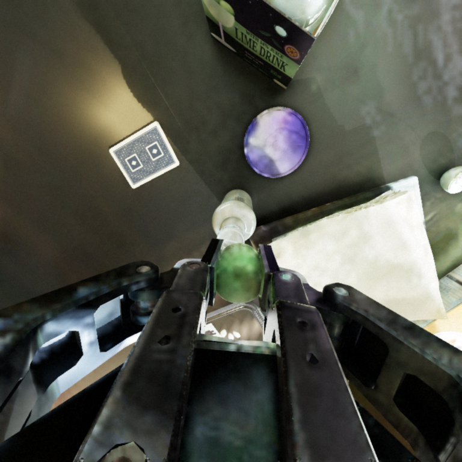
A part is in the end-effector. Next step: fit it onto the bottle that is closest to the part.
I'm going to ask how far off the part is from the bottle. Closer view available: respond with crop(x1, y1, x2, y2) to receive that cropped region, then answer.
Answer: crop(200, 190, 300, 290)
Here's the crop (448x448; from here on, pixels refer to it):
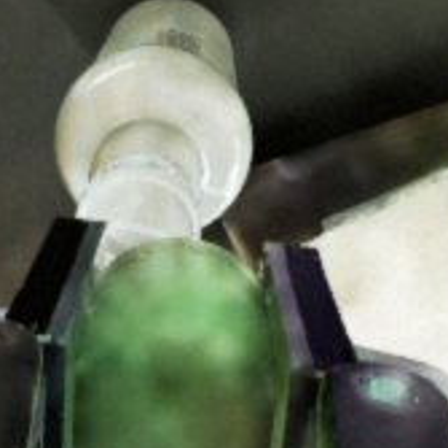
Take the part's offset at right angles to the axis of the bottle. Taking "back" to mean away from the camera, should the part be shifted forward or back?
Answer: back
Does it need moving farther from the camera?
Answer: Yes.
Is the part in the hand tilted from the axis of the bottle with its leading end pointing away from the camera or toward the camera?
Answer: toward
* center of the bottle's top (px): [128, 274]
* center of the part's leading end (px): [178, 315]
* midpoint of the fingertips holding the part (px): [179, 297]
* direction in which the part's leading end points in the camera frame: [0.09, -0.44, 0.89]
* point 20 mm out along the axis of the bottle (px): [117, 337]
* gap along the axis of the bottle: 27.3 mm
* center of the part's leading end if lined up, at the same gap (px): [111, 365]
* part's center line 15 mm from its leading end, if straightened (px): [174, 379]
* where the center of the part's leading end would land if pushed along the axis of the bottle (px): [183, 231]
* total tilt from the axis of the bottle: 4 deg
